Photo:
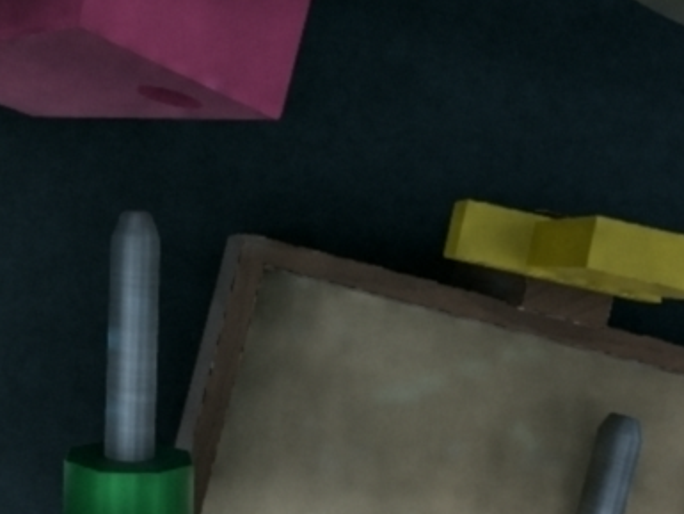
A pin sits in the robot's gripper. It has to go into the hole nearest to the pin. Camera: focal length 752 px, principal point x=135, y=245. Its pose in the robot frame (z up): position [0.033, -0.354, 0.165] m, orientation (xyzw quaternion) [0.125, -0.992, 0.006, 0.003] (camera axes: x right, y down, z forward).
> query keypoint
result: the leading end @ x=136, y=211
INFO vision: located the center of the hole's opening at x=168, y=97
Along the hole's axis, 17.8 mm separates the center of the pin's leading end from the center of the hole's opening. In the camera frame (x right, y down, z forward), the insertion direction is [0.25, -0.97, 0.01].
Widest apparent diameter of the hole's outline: 70 px
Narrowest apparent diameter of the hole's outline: 15 px
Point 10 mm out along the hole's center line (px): x=151, y=162
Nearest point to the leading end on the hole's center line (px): x=138, y=213
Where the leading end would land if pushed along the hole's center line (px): x=166, y=92
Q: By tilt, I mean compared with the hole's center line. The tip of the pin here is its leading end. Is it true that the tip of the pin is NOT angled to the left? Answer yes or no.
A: no
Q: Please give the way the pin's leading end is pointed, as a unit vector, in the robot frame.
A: [0.22, -0.97, -0.02]
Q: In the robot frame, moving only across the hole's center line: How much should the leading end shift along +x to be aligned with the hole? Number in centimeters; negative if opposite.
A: -0.04
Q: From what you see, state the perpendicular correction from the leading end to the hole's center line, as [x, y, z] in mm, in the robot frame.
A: [-0.4, 0.0, -2.6]
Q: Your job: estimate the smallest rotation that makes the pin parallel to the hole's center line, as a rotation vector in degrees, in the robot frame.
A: [-1, 0, -13]
